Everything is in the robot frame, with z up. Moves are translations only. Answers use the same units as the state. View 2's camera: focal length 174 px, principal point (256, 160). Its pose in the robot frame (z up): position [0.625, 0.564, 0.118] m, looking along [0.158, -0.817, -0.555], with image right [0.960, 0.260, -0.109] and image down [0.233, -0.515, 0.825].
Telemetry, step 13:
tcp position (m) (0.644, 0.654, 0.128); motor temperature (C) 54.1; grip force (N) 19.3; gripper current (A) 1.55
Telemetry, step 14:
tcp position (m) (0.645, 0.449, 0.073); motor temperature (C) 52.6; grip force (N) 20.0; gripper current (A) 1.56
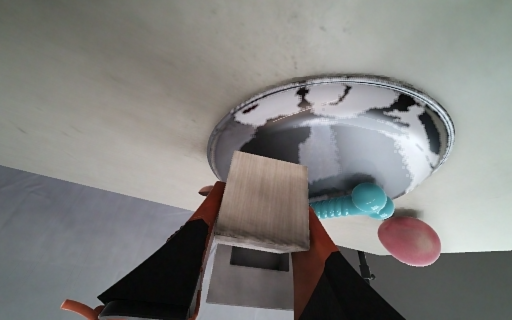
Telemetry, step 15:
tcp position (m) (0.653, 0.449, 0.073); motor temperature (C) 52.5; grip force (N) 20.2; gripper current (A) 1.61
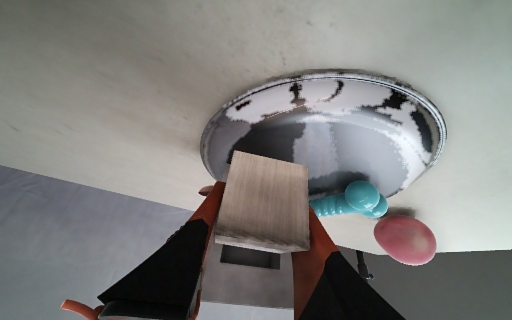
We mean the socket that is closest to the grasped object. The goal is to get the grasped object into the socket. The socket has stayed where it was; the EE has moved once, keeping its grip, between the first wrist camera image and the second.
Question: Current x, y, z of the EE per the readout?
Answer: (0.653, 0.449, 0.073)

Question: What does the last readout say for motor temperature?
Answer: 52.5 C
